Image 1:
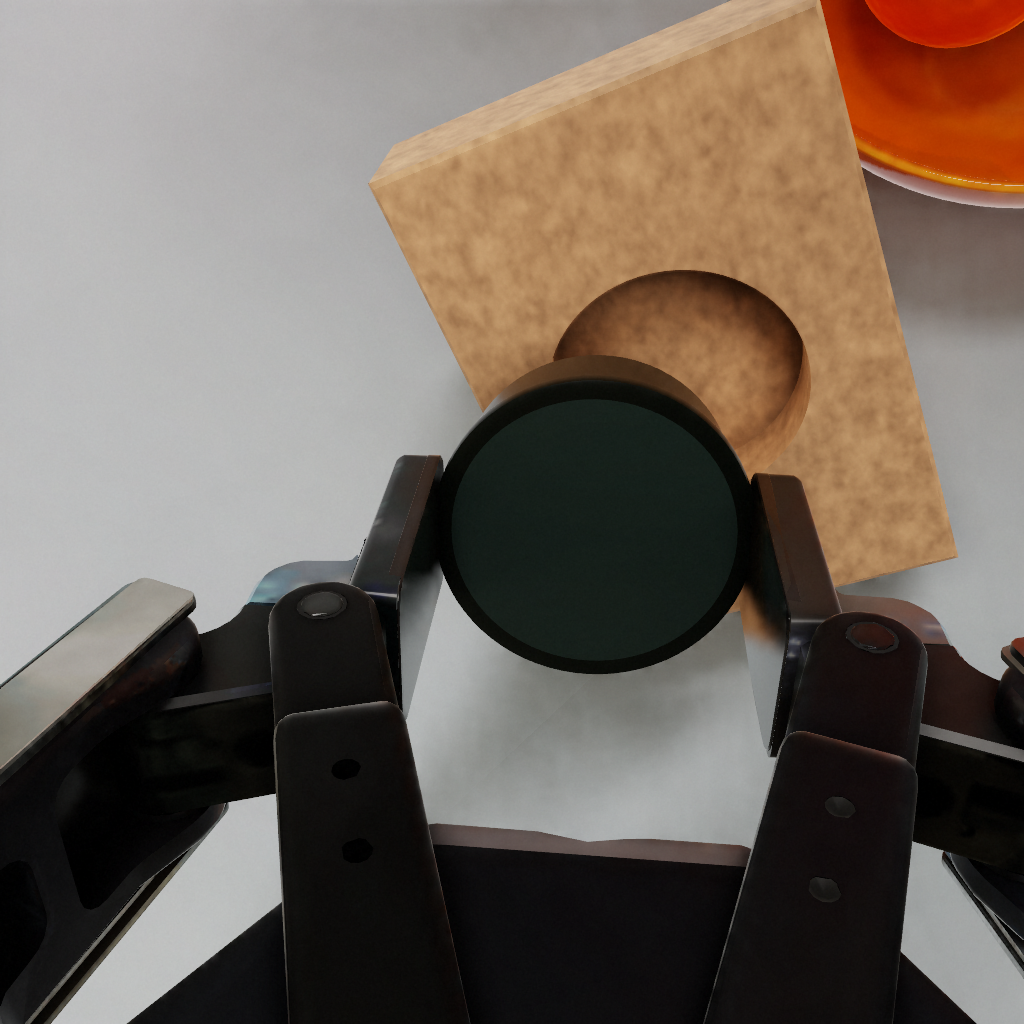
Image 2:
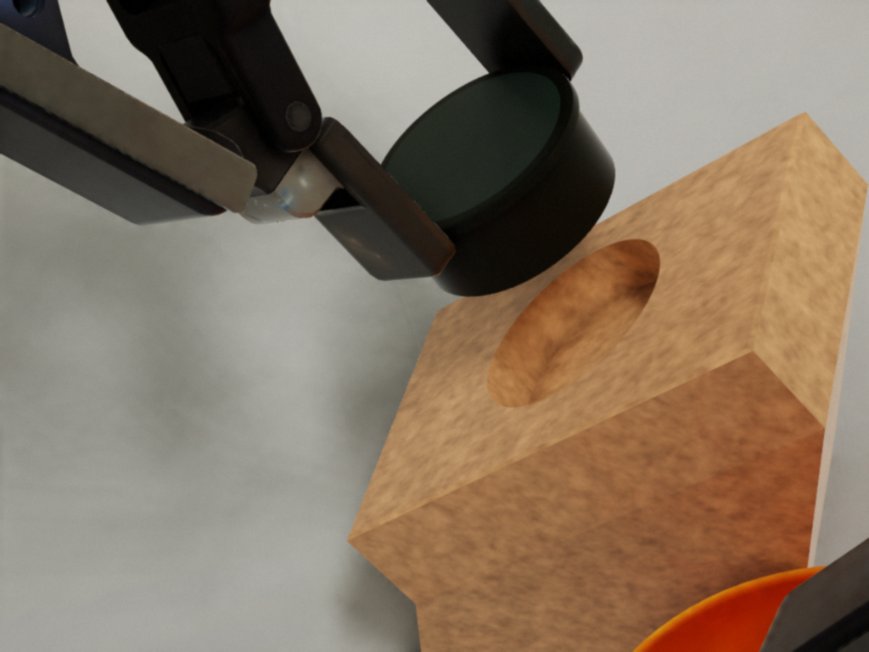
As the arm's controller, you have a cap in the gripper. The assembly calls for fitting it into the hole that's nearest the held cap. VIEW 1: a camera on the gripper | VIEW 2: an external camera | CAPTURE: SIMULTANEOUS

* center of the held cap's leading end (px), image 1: (595, 486)
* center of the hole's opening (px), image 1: (677, 392)
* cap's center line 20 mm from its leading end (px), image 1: (592, 536)
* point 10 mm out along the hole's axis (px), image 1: (678, 422)
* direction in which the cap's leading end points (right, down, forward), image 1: [0.10, -0.38, 0.92]
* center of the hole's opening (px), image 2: (571, 321)
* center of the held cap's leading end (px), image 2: (520, 216)
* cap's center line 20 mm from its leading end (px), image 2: (468, 146)
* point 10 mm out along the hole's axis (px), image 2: (539, 288)
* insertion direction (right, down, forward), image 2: [0.66, 0.66, 0.36]
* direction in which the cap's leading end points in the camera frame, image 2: [0.53, 0.65, 0.54]
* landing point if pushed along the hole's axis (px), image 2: (579, 278)
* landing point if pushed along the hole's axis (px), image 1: (600, 427)
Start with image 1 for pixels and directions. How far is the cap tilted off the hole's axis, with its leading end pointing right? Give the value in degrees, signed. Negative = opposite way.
-1
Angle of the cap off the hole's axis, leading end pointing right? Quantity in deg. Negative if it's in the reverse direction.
-1
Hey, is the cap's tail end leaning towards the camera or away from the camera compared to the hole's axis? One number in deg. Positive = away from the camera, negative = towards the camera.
-13
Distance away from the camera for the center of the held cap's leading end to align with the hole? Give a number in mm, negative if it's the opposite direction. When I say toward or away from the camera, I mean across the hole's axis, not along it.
-7.0
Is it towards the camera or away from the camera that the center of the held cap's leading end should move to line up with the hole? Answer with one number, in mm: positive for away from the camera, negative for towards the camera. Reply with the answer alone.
-7.0
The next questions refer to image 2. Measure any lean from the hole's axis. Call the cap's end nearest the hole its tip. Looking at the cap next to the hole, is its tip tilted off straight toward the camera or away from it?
Its tip is tilted off away from the camera.
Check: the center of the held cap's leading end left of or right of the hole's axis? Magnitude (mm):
right, 7.2 mm
